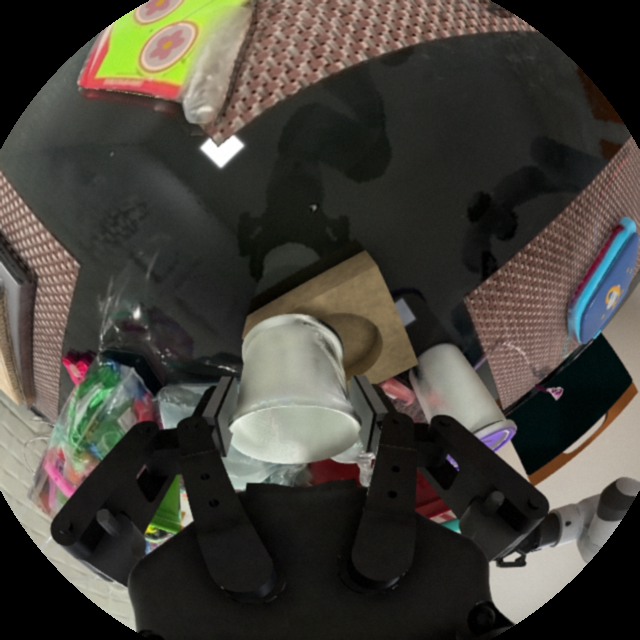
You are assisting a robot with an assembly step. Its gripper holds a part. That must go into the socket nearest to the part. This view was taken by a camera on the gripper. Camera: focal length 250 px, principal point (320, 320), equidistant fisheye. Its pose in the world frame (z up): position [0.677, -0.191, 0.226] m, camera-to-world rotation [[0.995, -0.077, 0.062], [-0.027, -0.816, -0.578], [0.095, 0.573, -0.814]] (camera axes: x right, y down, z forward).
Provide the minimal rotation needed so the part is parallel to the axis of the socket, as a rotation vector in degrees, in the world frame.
[-2, 1, 0]
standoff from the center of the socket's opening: 7 mm
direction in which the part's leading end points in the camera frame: [-0.08, -0.60, 0.80]
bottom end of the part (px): (293, 353)

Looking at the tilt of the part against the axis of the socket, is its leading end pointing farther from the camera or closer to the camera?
closer
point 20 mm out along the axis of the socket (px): (341, 373)

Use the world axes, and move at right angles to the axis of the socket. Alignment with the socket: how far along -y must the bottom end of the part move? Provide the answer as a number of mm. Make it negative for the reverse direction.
9

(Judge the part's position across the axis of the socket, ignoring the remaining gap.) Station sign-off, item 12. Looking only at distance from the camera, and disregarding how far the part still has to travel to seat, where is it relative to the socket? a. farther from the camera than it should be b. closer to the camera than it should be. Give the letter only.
b
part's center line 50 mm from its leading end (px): (294, 422)
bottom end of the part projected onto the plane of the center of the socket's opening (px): (292, 346)
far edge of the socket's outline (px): (338, 383)
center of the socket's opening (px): (336, 352)

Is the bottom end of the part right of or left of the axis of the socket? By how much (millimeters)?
left, 29 mm

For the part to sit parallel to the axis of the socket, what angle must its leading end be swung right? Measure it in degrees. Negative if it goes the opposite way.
-1

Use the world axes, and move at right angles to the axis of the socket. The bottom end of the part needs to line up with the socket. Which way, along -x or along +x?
+x
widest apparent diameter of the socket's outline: 95 px
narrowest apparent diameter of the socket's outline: 69 px
